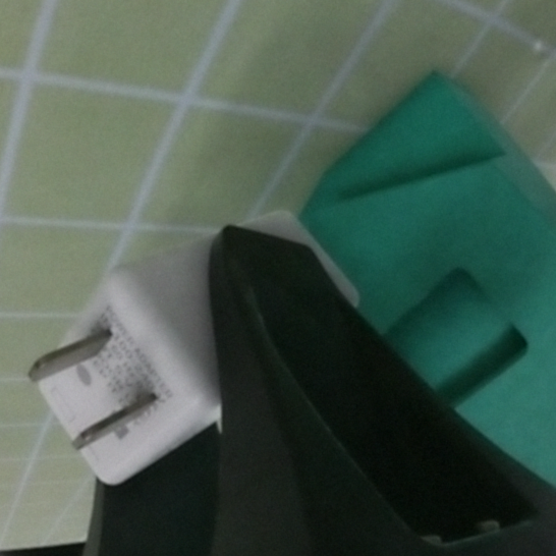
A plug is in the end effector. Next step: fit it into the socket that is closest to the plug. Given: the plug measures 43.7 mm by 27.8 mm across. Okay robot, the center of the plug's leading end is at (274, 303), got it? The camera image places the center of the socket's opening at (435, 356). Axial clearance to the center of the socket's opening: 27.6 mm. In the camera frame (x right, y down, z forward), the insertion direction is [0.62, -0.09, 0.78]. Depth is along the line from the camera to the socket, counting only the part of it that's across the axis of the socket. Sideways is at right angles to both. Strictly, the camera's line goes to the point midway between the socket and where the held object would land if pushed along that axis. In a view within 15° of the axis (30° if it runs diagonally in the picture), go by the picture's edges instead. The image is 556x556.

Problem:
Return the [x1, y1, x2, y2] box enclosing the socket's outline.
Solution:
[349, 261, 534, 438]
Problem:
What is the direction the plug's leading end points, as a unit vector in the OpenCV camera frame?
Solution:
[0.58, -0.14, 0.80]
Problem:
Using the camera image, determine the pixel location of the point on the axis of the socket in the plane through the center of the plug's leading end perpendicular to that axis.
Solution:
(389, 399)
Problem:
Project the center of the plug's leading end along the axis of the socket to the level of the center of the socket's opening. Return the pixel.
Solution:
(333, 277)
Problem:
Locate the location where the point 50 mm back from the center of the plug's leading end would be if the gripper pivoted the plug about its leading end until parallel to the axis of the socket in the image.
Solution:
(108, 372)
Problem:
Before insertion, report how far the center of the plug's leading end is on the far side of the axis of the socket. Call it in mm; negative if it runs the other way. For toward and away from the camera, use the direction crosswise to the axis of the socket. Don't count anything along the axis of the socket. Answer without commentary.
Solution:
+13.1
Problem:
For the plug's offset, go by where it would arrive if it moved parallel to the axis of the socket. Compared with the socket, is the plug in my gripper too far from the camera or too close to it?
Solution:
It's too far from the camera.
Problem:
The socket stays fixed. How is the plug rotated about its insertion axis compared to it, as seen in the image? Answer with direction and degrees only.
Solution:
clockwise 2 degrees
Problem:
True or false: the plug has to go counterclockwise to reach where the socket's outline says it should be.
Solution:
True.
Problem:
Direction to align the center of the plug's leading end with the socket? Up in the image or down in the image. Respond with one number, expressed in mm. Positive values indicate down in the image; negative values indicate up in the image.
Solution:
+33.3
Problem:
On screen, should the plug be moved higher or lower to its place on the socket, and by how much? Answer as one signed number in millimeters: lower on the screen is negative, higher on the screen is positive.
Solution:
-33.3 mm
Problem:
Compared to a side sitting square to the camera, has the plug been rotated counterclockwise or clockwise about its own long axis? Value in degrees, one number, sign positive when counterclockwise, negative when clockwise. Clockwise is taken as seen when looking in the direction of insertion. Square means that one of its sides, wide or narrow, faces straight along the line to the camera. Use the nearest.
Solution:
+12
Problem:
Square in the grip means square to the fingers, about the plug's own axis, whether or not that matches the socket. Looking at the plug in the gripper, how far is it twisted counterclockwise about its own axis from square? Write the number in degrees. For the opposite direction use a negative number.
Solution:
-1
